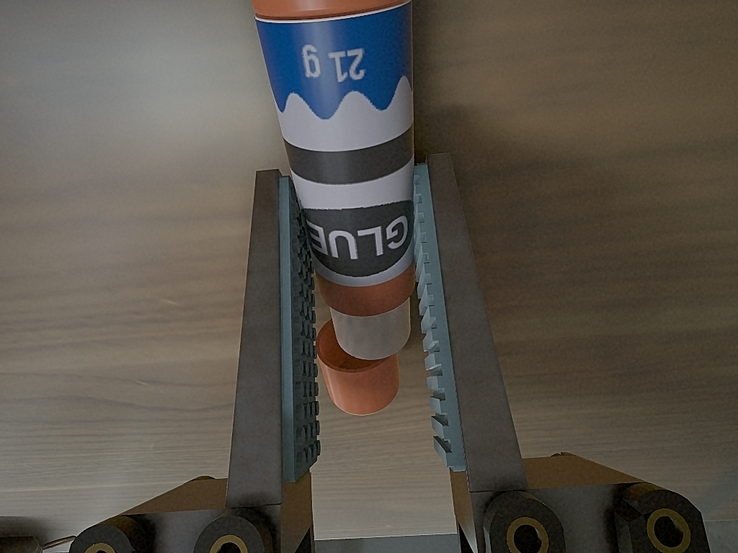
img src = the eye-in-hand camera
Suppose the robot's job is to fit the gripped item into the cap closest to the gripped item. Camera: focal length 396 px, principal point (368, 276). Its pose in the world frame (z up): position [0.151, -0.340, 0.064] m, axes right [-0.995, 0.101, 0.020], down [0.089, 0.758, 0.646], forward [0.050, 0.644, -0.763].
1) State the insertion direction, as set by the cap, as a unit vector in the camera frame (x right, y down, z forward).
[0.10, 0.76, 0.64]

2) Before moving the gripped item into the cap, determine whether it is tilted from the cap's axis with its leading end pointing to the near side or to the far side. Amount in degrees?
far side, 2°

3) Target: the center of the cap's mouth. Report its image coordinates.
(355, 338)

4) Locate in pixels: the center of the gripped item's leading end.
(372, 329)

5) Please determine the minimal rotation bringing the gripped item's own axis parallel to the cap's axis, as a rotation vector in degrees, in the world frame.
[2, 0, 1]

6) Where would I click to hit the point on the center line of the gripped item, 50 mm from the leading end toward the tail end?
(354, 182)

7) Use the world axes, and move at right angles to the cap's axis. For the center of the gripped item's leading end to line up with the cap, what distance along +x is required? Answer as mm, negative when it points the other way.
6.1

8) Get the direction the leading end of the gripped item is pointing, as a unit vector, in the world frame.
[0.01, 1.00, -0.03]

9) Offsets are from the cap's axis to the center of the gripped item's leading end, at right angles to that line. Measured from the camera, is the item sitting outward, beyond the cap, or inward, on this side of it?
Inward

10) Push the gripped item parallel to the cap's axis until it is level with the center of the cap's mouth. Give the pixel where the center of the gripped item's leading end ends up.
(374, 341)

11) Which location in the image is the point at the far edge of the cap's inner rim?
(352, 313)

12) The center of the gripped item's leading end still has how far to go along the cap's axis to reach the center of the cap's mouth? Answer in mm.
5.8 mm

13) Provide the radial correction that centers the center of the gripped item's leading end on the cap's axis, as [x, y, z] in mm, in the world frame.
[6.1, 0.0, -1.8]

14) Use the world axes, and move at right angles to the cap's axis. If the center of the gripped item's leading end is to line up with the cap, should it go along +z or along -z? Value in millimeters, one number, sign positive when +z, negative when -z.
-1.8

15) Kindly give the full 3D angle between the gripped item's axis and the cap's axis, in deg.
2°
